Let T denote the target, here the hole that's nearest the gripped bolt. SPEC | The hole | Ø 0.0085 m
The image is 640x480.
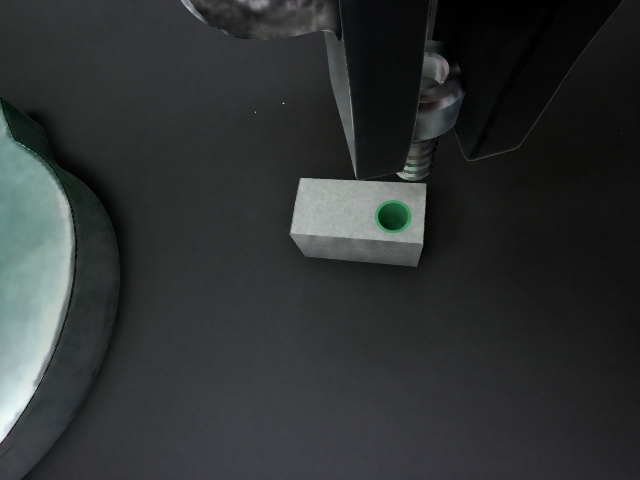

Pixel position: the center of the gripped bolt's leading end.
[412, 163]

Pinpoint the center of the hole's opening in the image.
[392, 216]

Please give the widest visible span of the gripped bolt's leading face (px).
40

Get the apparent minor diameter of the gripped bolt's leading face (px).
34

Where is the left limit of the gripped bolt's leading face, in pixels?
[393, 162]

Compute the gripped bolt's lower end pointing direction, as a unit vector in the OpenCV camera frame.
[0.18, 0.34, 0.92]

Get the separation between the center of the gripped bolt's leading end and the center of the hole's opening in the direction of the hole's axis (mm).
31.2

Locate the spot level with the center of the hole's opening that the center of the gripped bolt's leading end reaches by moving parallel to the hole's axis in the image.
[405, 222]

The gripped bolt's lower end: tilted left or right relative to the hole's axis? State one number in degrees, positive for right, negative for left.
0

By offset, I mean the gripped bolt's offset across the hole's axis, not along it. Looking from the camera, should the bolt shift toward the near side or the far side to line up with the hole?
Far side
